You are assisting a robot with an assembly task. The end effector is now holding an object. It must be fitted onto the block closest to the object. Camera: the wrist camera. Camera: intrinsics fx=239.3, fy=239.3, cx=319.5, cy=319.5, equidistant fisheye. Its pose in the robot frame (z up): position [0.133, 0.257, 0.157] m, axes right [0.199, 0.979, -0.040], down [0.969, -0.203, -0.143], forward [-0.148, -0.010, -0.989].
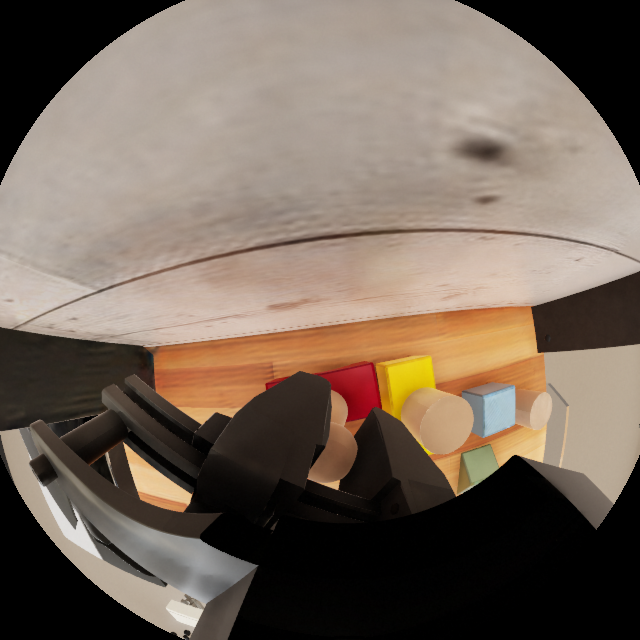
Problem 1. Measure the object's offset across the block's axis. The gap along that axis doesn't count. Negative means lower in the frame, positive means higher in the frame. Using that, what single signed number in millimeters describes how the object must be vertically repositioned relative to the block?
+5 mm

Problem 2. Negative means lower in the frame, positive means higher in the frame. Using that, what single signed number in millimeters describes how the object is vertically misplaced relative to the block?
-5 mm

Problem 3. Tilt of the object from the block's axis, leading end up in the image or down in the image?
up

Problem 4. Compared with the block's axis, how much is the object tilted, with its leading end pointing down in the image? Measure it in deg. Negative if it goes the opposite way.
-1.5

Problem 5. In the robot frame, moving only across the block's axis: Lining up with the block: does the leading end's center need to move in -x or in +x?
-x

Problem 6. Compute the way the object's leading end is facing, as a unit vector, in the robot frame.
[-0.03, -0.02, -1.00]

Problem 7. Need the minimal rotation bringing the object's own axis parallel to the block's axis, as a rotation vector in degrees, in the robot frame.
[1, -2, 0]

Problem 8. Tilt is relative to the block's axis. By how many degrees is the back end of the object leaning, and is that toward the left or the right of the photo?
1.7°, toward the right.

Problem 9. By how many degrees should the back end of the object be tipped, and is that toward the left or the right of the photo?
1.7°, toward the left.

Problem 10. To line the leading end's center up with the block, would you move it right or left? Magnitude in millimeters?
0 mm

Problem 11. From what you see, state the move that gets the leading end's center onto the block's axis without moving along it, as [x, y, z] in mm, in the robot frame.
[-4.8, 0.7, 0.0]

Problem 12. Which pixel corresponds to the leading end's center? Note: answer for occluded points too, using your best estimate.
(324, 411)

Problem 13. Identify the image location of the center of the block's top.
(323, 400)

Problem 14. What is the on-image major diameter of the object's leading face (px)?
47

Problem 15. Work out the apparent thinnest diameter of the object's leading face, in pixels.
44

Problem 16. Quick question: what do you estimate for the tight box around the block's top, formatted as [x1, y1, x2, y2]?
[264, 361, 383, 434]

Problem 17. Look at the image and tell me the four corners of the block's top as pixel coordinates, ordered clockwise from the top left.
(264, 383), (373, 361), (383, 414), (275, 434)

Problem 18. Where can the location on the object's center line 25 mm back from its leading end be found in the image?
(324, 427)

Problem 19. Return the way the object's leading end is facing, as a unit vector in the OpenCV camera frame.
[0.01, 0.12, 0.99]

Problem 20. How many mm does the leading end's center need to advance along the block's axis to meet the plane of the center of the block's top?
Unclear when looking along the axis: probably 0 to 14 mm. A look from the side would help.

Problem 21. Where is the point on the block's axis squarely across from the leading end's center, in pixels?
(323, 402)

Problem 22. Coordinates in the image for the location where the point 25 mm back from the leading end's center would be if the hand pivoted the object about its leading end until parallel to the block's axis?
(322, 425)

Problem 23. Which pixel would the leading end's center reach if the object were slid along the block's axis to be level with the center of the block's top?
(324, 409)
